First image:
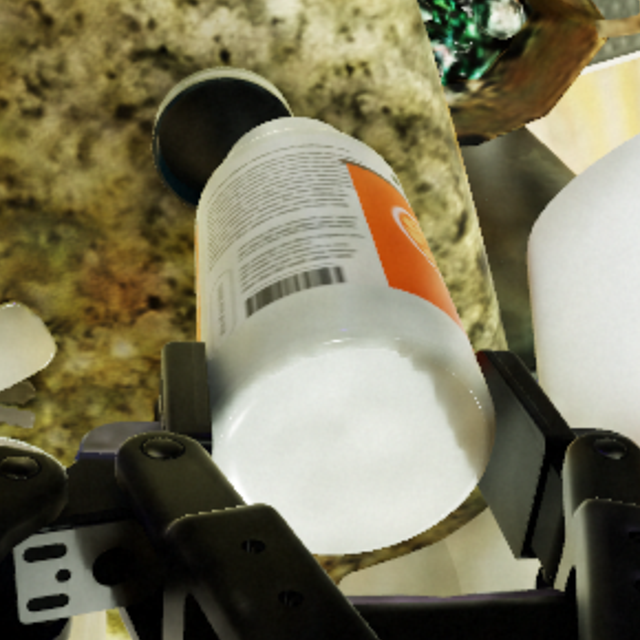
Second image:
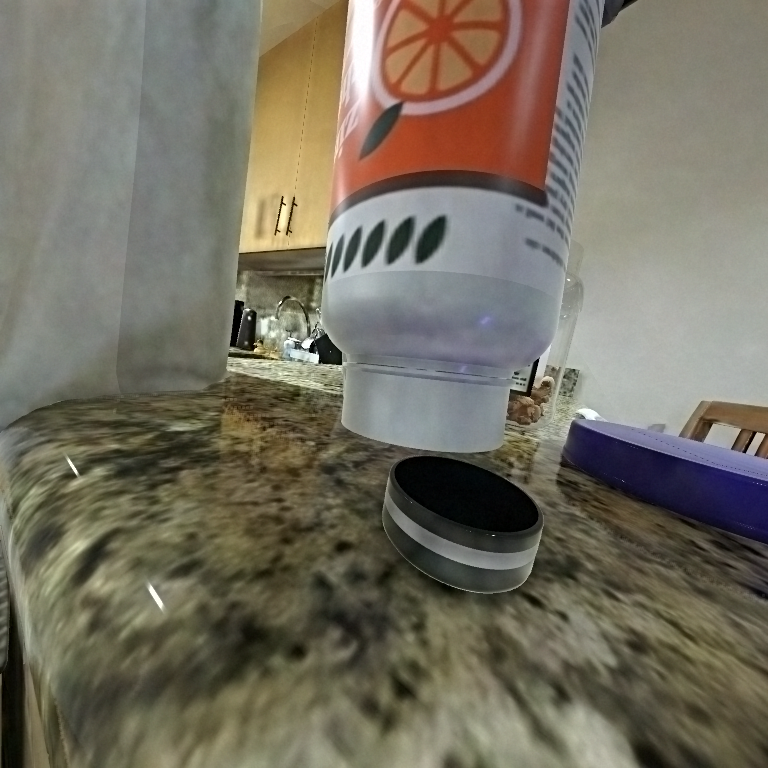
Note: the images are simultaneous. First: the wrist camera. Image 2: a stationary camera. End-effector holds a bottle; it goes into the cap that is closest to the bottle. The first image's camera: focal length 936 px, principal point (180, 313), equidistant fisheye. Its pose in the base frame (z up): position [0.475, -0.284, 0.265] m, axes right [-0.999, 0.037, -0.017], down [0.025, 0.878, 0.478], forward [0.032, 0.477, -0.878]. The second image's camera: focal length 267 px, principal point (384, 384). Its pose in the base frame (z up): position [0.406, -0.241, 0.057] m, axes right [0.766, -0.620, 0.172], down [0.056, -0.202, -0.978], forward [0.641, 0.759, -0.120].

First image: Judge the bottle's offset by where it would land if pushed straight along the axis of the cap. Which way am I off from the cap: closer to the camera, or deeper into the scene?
Deeper into the scene.
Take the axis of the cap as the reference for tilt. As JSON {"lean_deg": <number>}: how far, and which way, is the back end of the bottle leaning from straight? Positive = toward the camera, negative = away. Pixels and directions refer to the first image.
{"lean_deg": -5}
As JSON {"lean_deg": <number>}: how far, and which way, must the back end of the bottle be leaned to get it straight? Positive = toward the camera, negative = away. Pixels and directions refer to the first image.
{"lean_deg": 5}
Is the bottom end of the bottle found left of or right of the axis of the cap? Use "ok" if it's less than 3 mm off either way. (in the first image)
right
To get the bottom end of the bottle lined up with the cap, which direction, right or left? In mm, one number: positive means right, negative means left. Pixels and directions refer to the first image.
-15.7
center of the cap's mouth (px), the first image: (225, 148)
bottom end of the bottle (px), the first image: (292, 183)
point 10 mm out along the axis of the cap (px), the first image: (226, 160)
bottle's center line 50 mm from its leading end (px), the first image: (316, 287)
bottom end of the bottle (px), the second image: (419, 427)
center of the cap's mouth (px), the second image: (461, 485)
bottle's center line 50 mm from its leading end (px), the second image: (444, 211)
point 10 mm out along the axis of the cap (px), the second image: (469, 450)
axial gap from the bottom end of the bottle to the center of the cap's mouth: 15.8 mm
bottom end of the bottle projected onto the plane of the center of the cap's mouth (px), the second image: (406, 488)
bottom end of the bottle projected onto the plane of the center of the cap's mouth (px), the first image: (287, 163)
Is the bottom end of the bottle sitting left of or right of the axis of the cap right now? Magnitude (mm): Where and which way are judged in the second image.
left, 13.1 mm
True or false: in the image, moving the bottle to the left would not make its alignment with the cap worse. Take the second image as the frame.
False
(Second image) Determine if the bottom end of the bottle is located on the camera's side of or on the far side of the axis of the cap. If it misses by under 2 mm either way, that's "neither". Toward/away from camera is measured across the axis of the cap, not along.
camera's side
